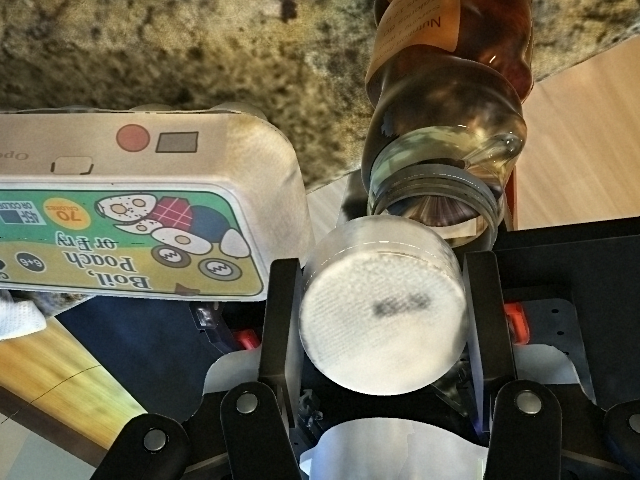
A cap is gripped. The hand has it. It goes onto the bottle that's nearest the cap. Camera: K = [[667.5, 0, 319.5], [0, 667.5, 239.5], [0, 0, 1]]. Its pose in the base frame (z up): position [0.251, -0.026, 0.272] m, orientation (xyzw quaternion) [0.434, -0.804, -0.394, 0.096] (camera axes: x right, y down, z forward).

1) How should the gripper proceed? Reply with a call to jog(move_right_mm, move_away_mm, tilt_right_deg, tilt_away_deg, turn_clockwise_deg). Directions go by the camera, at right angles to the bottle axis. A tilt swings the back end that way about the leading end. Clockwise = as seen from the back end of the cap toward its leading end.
jog(11.2, -1.0, -7, 22, 0)

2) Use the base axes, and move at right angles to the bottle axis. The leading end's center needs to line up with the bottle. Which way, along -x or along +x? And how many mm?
-x, 6.1 mm

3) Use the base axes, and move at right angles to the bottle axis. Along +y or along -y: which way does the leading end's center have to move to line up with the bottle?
-y

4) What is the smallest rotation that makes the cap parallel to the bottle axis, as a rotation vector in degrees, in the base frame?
[-19, -13, 0]

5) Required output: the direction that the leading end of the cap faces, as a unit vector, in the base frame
[-0.22, 0.32, -0.92]
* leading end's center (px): x=381, y=287
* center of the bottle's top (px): x=431, y=237
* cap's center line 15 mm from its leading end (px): x=382, y=318
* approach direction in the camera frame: [0.19, -0.72, 0.67]
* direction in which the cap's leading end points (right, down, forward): [0.06, -0.42, 0.91]
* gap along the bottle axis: 19.2 mm
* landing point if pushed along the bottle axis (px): x=390, y=234
